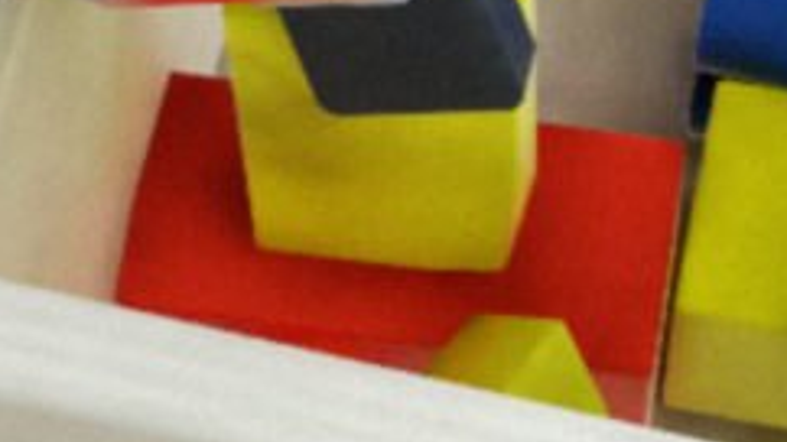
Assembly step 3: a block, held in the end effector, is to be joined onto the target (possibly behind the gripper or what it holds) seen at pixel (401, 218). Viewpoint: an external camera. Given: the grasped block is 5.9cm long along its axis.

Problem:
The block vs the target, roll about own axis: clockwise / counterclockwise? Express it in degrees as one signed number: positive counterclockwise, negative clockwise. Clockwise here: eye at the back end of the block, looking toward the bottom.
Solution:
+1
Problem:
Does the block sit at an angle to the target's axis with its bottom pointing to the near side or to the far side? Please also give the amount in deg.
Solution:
far side, 1°
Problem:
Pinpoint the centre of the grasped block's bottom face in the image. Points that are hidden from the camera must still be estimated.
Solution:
(396, 209)
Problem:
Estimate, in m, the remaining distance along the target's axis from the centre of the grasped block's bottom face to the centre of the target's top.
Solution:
0.003 m
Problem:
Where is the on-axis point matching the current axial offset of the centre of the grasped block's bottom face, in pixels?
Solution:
(401, 208)
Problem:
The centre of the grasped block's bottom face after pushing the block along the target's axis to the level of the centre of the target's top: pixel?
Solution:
(396, 219)
